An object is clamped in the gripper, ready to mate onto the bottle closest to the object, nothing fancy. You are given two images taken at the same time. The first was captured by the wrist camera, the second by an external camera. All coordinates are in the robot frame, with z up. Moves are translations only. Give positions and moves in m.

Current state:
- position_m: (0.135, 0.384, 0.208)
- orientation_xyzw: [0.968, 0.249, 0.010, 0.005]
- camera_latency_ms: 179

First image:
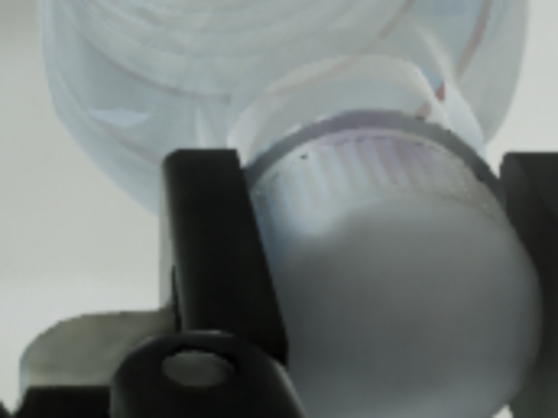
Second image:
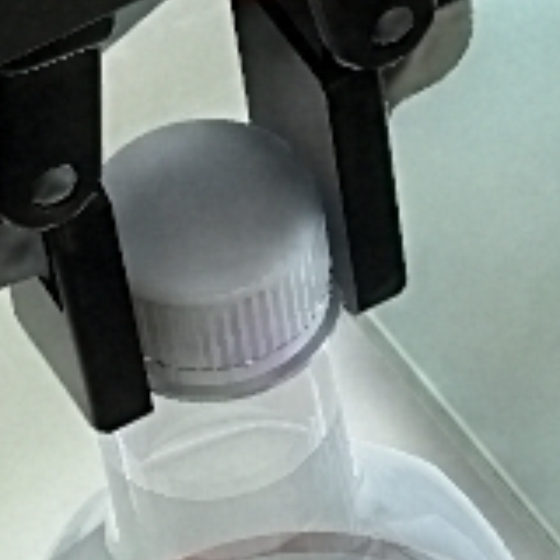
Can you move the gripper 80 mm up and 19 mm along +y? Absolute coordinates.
(0.135, 0.403, 0.288)
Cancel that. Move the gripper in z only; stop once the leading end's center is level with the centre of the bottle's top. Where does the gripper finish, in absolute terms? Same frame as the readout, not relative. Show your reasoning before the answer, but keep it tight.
Now at (0.135, 0.384, 0.208)
Move by (0.000, 0.000, -0.016)
x: 0.135 + 0.000 = 0.135
y: 0.384 + 0.000 = 0.384
z: 0.208 - 0.016 = 0.192
=> (0.135, 0.384, 0.192)
